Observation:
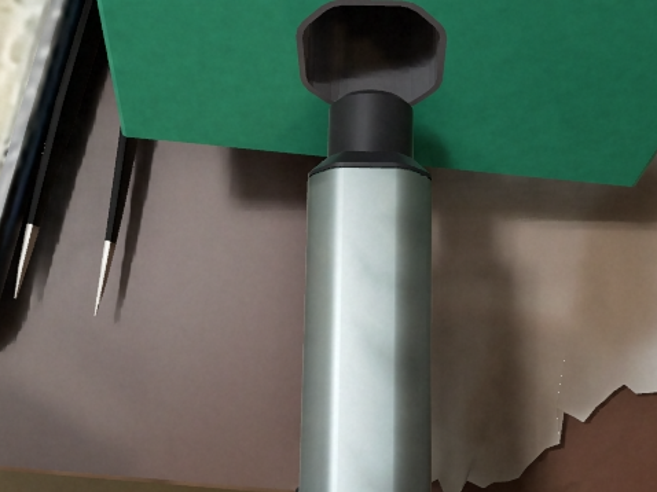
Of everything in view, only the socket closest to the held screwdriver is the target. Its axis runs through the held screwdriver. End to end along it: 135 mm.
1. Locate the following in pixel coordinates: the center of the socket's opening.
[371, 58]
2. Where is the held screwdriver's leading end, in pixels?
[371, 105]
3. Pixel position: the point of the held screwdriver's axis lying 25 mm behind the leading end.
[368, 281]
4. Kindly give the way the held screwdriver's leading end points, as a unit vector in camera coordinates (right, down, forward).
[0.01, -0.98, 0.18]
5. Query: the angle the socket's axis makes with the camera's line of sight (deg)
45
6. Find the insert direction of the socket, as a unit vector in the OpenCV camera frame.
[0.01, -0.89, 0.46]
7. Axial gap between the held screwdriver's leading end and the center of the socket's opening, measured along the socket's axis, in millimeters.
3.3 mm
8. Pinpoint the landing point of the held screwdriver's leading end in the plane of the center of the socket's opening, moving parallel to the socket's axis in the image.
[371, 87]
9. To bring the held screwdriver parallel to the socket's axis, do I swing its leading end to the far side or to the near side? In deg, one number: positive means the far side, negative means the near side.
17
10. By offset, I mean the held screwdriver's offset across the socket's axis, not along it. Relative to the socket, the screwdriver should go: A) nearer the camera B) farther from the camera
A
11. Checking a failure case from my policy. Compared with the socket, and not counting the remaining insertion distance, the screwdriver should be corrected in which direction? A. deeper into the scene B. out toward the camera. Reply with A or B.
B
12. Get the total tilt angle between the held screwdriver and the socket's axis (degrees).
17
